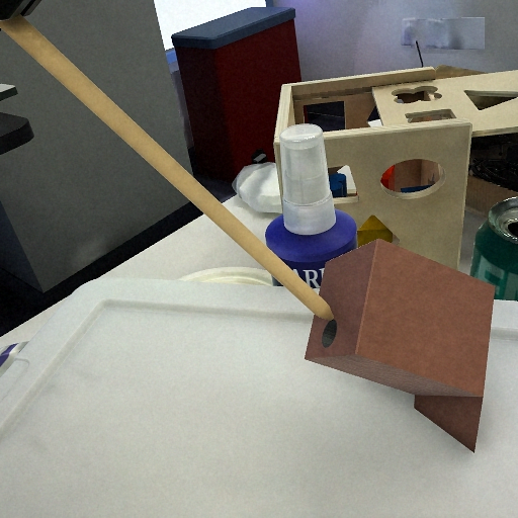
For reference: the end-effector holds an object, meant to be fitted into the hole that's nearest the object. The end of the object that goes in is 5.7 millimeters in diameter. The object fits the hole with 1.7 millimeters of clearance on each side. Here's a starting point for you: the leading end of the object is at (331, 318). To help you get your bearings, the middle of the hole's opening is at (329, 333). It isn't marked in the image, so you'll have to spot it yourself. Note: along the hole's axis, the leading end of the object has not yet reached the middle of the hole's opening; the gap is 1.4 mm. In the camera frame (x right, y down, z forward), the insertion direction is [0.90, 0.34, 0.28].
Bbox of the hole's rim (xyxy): [322, 320, 336, 346]
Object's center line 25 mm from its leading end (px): (281, 272)
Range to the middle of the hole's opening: 18.1 cm
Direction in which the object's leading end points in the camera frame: [0.69, 0.64, 0.34]
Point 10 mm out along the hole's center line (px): (303, 324)
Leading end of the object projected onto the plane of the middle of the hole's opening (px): (334, 319)
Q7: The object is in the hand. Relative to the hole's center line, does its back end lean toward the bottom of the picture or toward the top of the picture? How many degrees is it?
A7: 20° up
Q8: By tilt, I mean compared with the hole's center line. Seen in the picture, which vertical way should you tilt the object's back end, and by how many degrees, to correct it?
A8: Down, 20°
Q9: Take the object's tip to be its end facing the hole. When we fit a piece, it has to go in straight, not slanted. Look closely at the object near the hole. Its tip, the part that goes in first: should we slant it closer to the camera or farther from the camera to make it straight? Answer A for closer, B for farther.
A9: A
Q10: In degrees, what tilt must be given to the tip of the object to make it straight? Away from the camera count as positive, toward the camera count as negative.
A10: -7°
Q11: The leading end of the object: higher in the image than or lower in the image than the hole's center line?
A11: Higher
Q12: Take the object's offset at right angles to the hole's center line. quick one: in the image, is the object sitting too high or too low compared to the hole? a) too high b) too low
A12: a
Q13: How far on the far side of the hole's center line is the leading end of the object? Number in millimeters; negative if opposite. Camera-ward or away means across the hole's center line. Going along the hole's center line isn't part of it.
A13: -0.7
